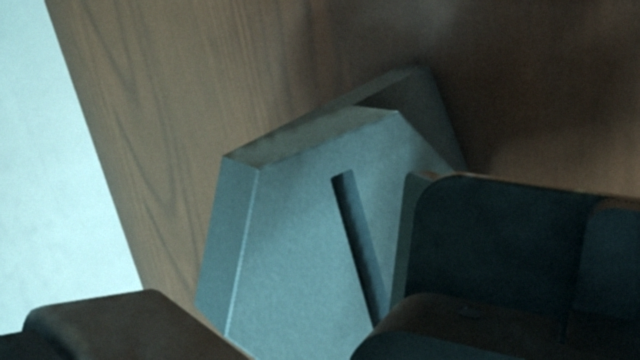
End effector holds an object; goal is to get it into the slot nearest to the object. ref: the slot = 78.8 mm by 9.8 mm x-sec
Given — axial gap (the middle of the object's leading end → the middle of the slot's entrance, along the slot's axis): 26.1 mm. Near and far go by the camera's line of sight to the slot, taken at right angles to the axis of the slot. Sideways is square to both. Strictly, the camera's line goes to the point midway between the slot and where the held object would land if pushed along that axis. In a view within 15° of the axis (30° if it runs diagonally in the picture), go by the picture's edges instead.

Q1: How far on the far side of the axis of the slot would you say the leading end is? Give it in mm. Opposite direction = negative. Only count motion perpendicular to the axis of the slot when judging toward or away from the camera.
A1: -2.5

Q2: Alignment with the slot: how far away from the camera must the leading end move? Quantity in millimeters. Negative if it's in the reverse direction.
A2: +2.5

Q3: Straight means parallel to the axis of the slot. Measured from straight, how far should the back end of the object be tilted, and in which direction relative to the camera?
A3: 4°, away from the camera

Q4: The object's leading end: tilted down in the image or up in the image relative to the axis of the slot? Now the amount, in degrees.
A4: Up, 6°

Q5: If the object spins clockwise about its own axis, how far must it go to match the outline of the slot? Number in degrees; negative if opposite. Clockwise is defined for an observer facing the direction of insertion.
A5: -22

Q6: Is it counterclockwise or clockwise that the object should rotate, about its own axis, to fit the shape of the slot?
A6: Counterclockwise
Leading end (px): (403, 275)
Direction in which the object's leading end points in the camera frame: [-0.34, -0.20, 0.92]
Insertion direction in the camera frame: [-0.45, -0.15, 0.88]
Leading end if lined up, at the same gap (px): (404, 285)
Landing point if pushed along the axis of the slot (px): (365, 257)
